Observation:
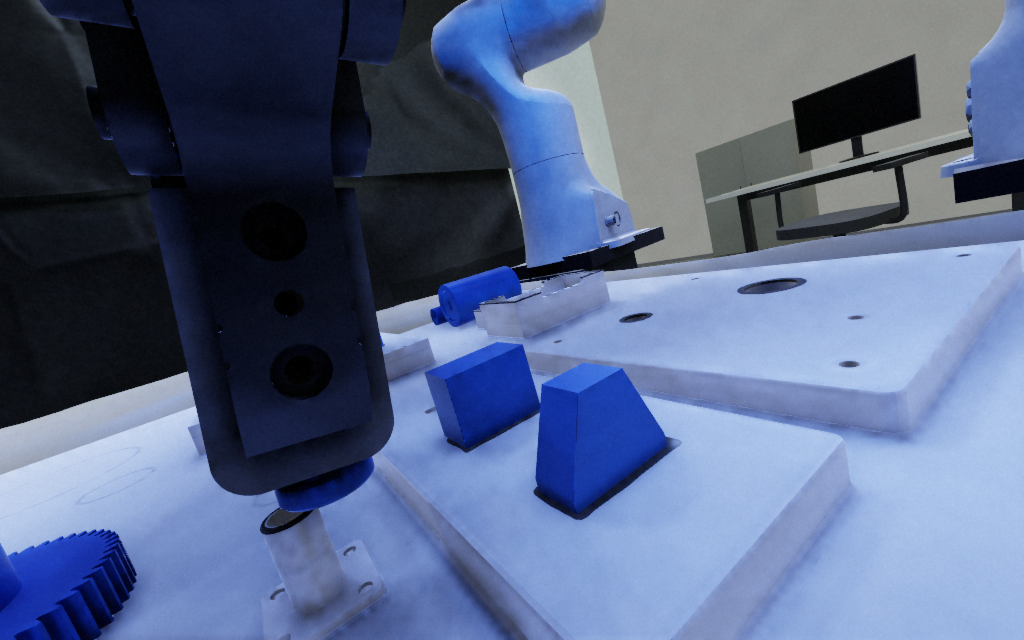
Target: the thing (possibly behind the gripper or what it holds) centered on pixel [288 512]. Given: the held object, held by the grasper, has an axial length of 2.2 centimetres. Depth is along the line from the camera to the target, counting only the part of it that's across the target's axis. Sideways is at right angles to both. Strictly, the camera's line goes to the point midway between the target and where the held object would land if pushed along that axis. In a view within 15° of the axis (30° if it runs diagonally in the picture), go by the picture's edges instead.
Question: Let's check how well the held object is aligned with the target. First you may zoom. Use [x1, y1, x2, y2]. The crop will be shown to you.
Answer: [160, 400, 390, 630]
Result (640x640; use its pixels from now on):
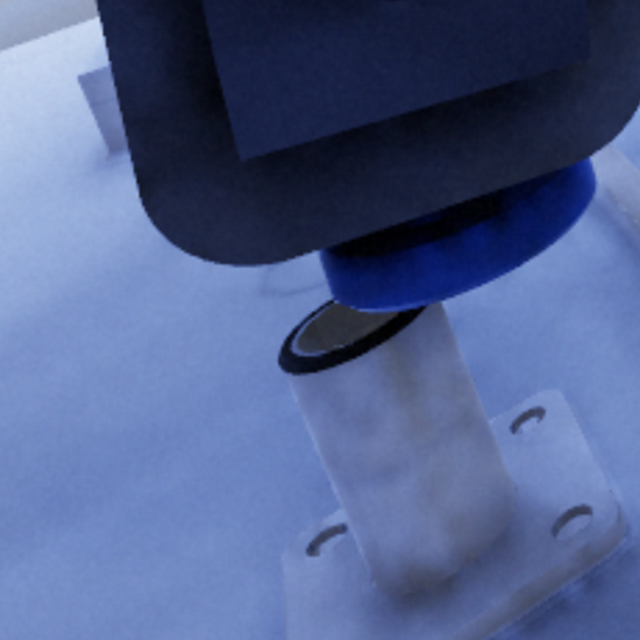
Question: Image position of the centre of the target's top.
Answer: (356, 313)
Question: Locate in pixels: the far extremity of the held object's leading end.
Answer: (450, 198)
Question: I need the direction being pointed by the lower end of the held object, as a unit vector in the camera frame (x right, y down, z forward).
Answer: [0.21, 0.97, 0.14]
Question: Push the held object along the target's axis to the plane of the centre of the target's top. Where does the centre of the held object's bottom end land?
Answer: (483, 267)
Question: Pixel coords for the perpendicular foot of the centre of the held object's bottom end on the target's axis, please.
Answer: (343, 282)
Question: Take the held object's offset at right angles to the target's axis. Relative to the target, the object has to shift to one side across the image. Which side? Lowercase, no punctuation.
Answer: left
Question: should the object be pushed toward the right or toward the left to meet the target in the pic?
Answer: toward the left
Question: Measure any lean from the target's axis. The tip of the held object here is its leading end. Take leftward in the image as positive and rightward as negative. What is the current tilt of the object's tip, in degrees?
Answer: 3°
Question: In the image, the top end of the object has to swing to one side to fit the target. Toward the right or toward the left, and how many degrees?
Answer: Toward the left, 3°
